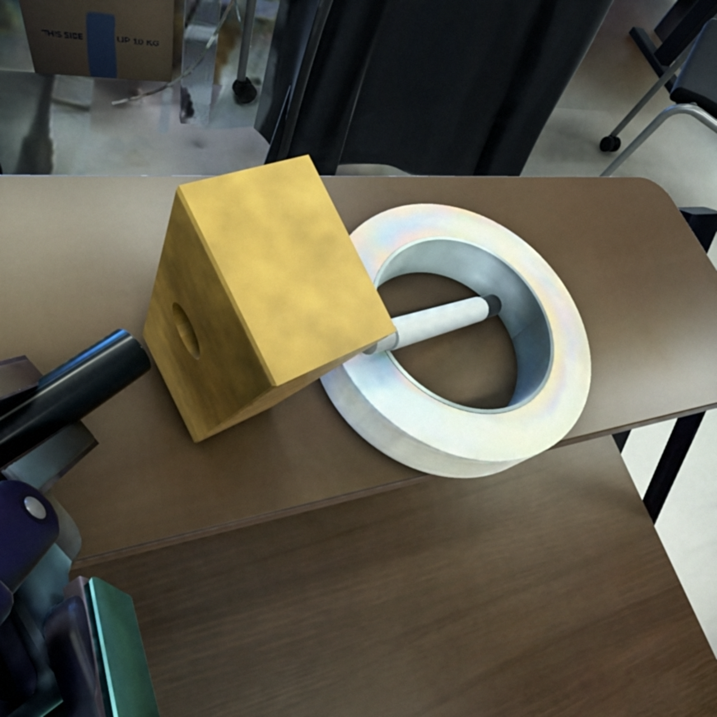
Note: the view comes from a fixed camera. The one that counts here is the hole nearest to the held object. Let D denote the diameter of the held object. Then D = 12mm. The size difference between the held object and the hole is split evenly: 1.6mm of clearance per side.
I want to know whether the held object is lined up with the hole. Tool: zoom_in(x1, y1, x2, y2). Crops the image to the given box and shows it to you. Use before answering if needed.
zoom_in(0, 210, 340, 550)
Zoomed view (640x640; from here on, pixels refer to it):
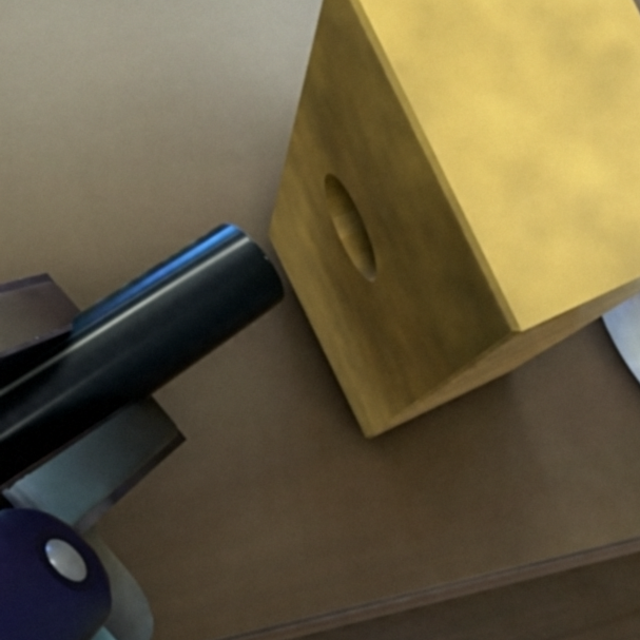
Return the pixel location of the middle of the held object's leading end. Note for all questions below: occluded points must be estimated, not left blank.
[252, 262]
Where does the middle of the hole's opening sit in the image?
[350, 227]
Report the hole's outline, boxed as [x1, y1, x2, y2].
[324, 173, 376, 280]
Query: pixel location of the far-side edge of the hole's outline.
[337, 232]
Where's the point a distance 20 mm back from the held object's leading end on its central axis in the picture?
[105, 361]
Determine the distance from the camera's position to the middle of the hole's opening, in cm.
14.3 cm
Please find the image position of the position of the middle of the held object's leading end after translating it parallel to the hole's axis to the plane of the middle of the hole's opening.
[353, 225]
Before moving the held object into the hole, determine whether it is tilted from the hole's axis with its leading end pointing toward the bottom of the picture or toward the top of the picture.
up
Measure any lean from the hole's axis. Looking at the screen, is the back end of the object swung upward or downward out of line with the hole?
downward
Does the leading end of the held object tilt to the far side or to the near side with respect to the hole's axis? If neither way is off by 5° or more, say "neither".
far side
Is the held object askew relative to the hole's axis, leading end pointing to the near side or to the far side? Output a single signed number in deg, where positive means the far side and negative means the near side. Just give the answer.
10
